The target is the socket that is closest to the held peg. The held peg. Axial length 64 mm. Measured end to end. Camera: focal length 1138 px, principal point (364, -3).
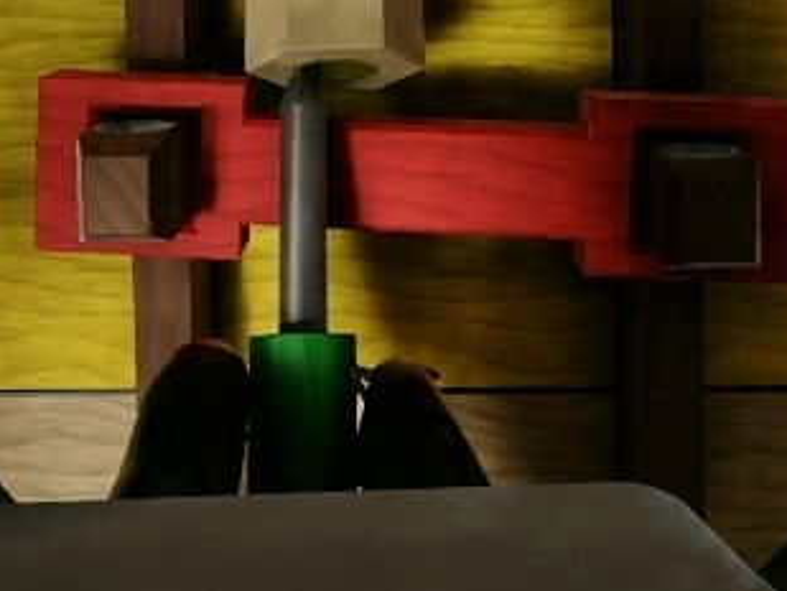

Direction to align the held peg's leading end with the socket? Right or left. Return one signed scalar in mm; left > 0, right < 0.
-5.1
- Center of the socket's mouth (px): (335, 70)
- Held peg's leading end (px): (302, 77)
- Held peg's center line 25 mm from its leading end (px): (303, 240)
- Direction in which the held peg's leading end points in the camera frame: [-0.02, -0.94, 0.34]
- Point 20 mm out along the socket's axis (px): (338, 201)
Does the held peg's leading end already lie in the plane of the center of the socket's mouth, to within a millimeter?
Yes
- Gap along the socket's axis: 0.4 mm
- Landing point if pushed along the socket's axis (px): (302, 75)
